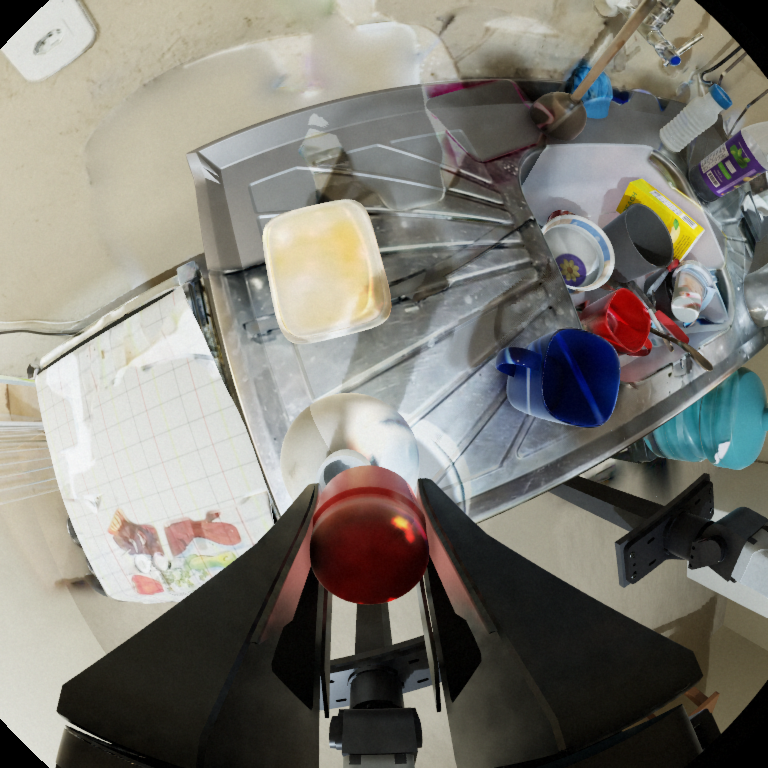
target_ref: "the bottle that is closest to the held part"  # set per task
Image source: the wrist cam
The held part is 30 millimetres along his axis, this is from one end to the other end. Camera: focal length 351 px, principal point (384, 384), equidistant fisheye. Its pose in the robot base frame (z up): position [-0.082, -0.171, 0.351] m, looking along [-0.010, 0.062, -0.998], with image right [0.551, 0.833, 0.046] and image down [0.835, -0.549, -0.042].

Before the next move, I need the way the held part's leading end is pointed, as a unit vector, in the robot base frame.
[-0.05, 0.02, -1.00]
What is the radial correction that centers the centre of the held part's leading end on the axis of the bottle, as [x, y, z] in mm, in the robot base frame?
[-4.5, -7.8, 0.0]
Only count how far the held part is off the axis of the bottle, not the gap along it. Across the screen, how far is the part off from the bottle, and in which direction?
9.0 mm to the right
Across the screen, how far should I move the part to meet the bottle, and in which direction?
9.0 mm to the left
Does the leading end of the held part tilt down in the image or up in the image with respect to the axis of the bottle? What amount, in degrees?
up, 3°
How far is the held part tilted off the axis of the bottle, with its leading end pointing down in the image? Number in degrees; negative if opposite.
-3
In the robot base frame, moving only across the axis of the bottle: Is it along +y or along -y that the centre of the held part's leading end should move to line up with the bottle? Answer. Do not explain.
-y
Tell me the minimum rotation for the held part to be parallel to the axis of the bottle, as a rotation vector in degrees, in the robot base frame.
[-1, -3, 0]
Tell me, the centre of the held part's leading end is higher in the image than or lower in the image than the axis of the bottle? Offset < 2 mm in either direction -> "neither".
neither
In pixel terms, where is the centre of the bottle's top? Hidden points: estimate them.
(344, 484)
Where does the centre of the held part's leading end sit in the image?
(368, 510)
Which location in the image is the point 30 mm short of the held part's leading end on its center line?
(369, 561)
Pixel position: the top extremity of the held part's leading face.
(367, 463)
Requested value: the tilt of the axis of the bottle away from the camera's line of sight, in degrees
14°
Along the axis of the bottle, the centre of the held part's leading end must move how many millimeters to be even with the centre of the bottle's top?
Hard to tell when looking along the axis: about 28 to 43 mm. A side view would help.
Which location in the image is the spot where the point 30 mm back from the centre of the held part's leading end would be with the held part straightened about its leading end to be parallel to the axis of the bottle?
(368, 555)
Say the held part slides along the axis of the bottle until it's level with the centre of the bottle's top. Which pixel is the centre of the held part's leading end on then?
(368, 482)
